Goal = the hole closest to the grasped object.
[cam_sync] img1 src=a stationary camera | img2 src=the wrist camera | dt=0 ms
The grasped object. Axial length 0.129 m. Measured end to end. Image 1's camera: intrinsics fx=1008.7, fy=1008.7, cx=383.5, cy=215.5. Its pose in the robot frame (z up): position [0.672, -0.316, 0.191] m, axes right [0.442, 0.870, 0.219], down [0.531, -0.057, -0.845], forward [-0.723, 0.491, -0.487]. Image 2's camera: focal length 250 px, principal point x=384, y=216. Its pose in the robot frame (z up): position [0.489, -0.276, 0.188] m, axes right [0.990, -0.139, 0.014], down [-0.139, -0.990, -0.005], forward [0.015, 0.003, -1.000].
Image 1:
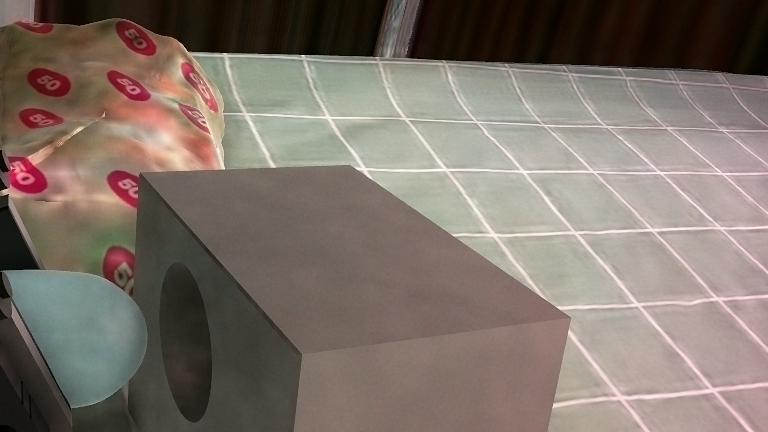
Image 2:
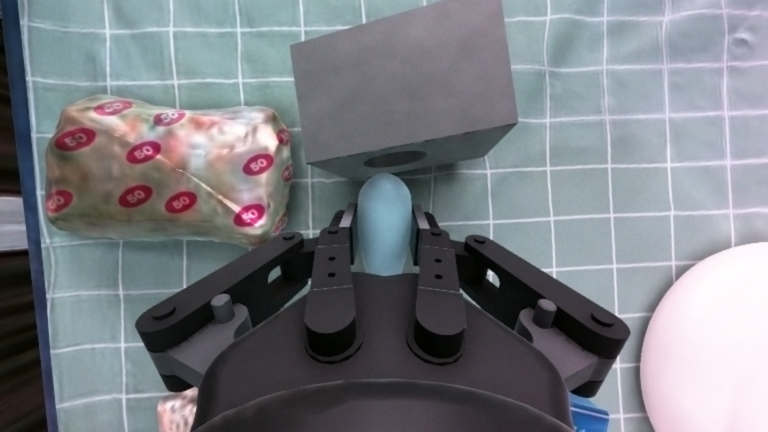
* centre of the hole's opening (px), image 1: x=183, y=342
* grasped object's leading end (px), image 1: x=146, y=336
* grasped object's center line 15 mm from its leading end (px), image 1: x=78, y=338
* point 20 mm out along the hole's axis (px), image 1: x=94, y=352
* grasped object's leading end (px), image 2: x=384, y=173
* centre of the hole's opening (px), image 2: x=395, y=160
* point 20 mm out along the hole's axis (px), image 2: x=400, y=194
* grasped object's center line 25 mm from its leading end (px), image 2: x=384, y=216
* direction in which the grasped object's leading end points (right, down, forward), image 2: [0.01, -1.00, 0.00]
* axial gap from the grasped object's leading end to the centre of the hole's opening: 6 mm
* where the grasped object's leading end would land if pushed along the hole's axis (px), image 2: x=383, y=162
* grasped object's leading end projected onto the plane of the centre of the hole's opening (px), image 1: x=173, y=333

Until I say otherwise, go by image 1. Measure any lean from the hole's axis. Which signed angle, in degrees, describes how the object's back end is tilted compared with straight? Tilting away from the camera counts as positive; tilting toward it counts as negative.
+7°

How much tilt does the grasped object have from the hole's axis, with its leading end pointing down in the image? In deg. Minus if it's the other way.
5

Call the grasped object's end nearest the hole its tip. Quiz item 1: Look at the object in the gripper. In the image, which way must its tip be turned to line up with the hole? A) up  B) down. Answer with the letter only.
A

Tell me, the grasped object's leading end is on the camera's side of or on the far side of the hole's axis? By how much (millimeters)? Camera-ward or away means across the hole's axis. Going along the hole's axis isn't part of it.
7 mm to the far side

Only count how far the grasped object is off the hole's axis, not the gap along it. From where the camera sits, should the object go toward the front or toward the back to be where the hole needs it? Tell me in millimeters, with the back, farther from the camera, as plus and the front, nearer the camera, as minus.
-7 mm

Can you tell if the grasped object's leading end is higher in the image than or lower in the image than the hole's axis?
higher

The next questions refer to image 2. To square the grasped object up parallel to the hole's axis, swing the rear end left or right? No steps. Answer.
right

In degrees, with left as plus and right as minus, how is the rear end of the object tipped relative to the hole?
+8°
